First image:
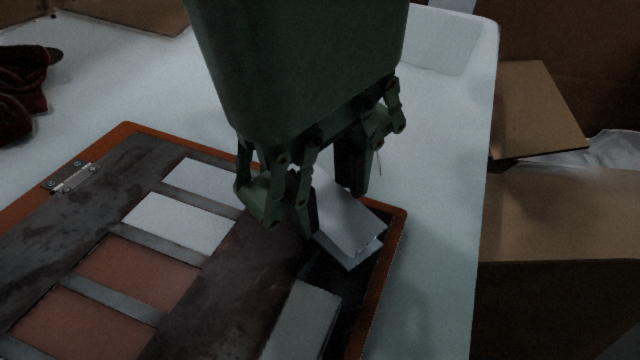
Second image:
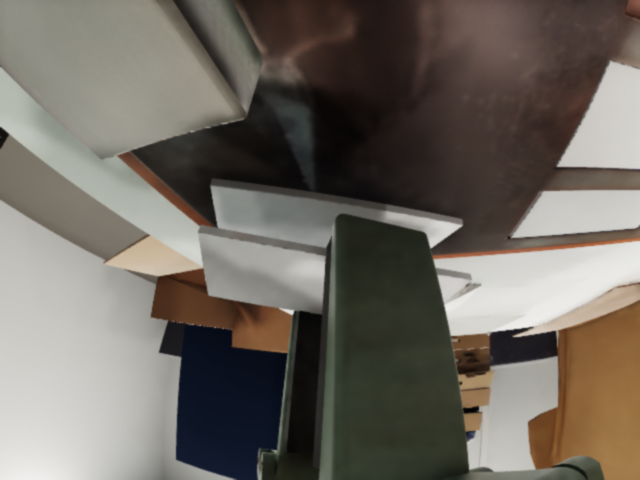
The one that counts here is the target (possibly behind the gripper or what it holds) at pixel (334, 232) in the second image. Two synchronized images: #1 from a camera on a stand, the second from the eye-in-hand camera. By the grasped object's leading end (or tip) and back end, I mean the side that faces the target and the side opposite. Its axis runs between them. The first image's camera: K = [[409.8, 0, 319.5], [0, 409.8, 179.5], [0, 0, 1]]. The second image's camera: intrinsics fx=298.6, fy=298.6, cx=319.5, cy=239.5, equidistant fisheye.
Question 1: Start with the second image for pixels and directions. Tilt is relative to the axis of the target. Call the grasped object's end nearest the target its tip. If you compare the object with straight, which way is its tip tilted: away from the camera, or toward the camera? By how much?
Away from the camera, 13 degrees
